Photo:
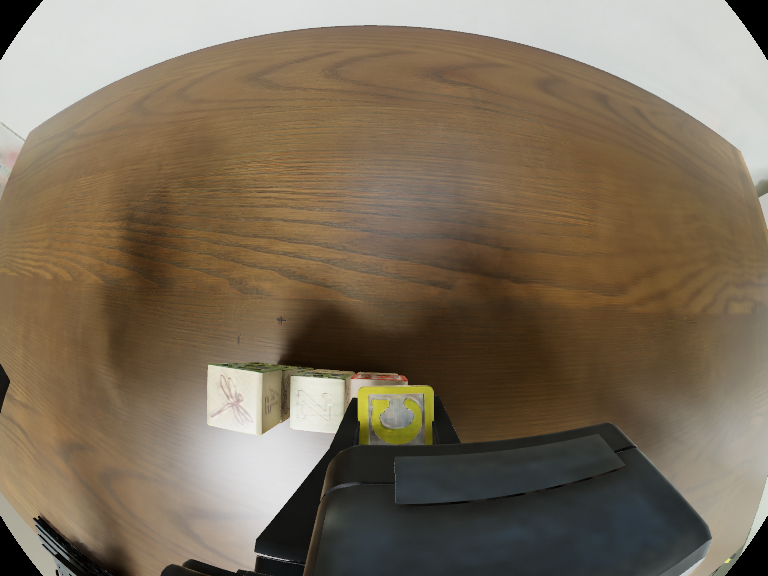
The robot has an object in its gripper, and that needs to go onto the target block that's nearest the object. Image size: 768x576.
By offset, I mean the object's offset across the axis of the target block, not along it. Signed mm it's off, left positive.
-7.6 mm
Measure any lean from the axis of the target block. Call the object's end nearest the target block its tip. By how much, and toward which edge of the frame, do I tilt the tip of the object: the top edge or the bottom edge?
6.3° toward the top edge
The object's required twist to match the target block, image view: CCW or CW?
CW
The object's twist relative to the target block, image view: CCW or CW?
CCW
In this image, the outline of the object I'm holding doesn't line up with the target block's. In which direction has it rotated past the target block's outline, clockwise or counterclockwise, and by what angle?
Counterclockwise, 2.6°.
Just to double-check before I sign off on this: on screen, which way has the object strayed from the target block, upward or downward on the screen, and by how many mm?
Downward, 2.0 mm
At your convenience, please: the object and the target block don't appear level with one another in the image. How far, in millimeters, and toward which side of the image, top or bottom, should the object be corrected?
Toward the top, 2.0 mm
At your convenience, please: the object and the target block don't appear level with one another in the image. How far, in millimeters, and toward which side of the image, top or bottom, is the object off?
Toward the bottom, 2.0 mm
